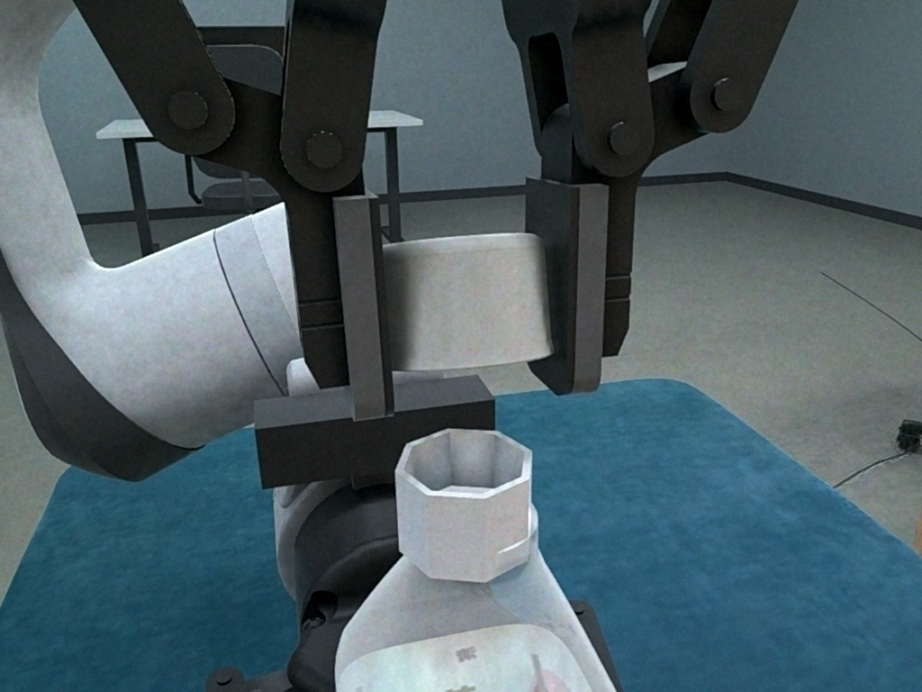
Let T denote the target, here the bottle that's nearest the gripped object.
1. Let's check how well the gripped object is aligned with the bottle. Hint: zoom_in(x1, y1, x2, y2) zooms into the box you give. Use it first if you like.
zoom_in(260, 210, 620, 570)
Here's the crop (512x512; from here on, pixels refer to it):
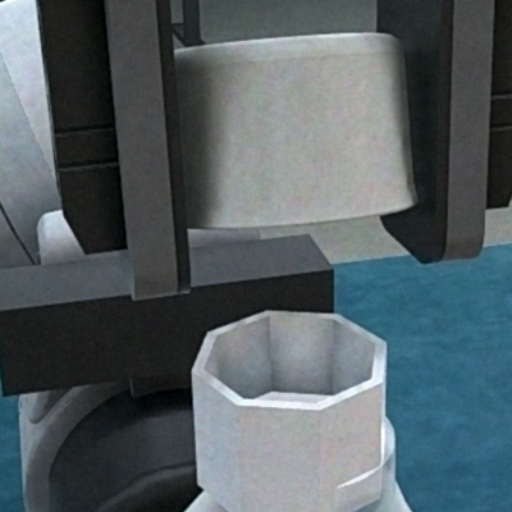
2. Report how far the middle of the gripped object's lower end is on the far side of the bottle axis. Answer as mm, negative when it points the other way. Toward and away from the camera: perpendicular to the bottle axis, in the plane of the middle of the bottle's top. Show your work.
Leading end at [291, 211], bottle at [291, 355]
Gap along the axis ≈ 19.3 mm
Pushed straight on, it lands at [292, 343]
Its miss has a component of 11.8 px away from the camera
Scale that way ≈ 3.75 px/mm
Offset = 11.8 / 3.75 = 3.1 mm
Answer: 3.1
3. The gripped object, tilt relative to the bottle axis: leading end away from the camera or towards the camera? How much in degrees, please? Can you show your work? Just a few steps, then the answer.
If it were straight, the gripped object would be seen about 68° from end-on
It's seen about 84° from end-on
Its top leans 84 - 68 = 16° away from the camera, so its leading end points towards the camera
Answer: towards, 16 deg
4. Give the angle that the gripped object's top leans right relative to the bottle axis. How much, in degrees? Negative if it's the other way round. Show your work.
Leading end at [291, 211]
20 mm back along its center line: [278, 54]
If it were straight, that would be at [289, 59]
The difference has a component of 11.1 px left
At about 8.07 px/mm, that's 11.1 / 8.07 = 1.4 mm
Its top leans asin(1.4 / 20) = 4° that way, so its leading end points right
Answer: -4
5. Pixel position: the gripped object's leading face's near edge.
[288, 227]
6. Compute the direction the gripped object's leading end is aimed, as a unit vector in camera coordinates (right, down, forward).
[0.08, 0.99, 0.09]
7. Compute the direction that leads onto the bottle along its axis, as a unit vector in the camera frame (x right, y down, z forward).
[0.01, 0.93, 0.36]
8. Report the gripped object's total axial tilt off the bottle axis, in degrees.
17 deg
